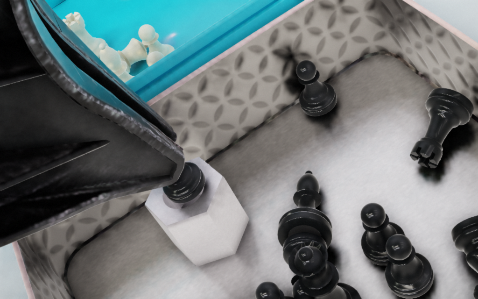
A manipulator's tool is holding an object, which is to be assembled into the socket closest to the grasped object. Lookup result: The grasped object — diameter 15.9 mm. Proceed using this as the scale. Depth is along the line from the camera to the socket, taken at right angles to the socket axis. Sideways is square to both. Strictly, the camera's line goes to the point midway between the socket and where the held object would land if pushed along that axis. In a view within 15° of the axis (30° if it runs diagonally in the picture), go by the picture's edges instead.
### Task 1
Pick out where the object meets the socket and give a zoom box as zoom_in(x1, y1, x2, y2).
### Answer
zoom_in(150, 140, 250, 240)
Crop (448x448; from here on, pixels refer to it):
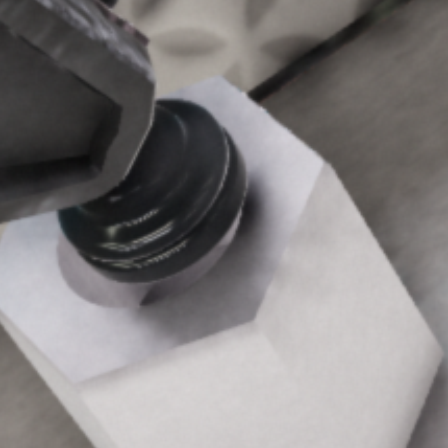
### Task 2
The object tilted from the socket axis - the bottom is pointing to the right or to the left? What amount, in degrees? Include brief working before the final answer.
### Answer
Bottom at (165, 206)
10 mm back along its center line: (107, 138)
If it were straight, that would be at (116, 134)
The difference has a component of 9.7 px to the left
At about 12.37 px/mm, that's 9.7 / 12.37 = 0.8 mm
Its rear end leans asin(0.8 / 10) = 5° that way, so its bottom points to the right
So: Right, 5°
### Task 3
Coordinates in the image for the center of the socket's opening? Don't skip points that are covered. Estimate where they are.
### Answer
(149, 224)
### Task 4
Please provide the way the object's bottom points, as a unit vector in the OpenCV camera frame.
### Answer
[0.42, 0.59, 0.69]
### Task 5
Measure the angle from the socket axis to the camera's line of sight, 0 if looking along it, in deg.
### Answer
45°
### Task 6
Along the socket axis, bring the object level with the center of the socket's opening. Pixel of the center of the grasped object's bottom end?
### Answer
(173, 218)
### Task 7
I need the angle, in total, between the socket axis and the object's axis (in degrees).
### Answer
5°
